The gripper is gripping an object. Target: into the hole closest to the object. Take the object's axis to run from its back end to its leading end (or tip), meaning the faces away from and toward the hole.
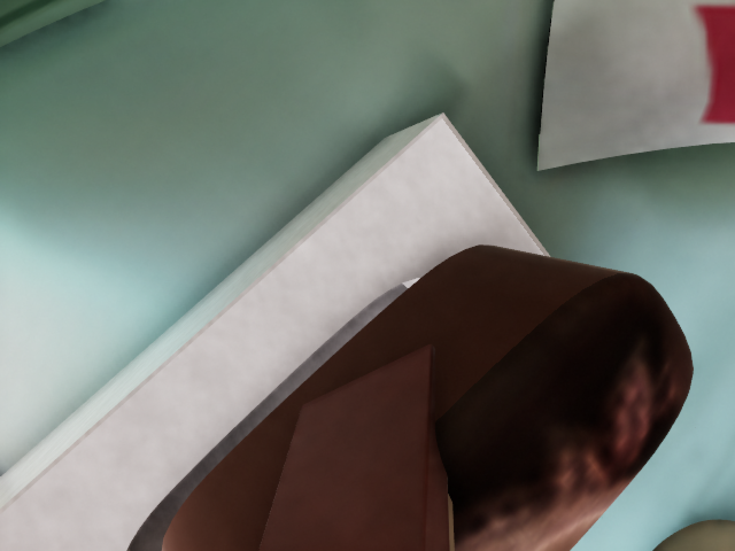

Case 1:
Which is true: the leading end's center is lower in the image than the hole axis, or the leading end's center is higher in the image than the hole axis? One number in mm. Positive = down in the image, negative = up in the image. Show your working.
Leading end at [365, 423], hole at [316, 451]
Gap along the axis ≈ 11.3 mm
Pushed straight in, it lands at [345, 410]
Its miss has a component of 38.4 px up in the image
Scale that way ≈ 5.23 px/mm
Offset = 38.4 / 5.23 = 7.3 mm
Answer: -7.3
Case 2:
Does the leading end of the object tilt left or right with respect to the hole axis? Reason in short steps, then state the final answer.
Leading end at [365, 423]
30 mm back along its center line: [448, 497]
If it were straight, that would be at [437, 472]
The difference has a component of 11.4 px right
At about 6.66 px/mm, that's 11.4 / 6.66 = 1.7 mm
Its back end leans asin(1.7 / 30) = 3° that way, so its leading end points left
Answer: left
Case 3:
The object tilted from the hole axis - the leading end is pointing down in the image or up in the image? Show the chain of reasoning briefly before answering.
Leading end at [365, 423]
30 mm back along its center line: [448, 497]
If it were straight, that would be at [437, 472]
The difference has a component of 27.3 px down in the image
At about 7.21 px/mm, that's 27.3 / 7.21 = 3.8 mm
Its back end leans asin(3.8 / 30) = 7° that way, so its leading end points up in the image
Answer: up
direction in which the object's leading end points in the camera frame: [-0.38, -0.15, 0.91]
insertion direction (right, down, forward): [-0.33, -0.03, 0.94]
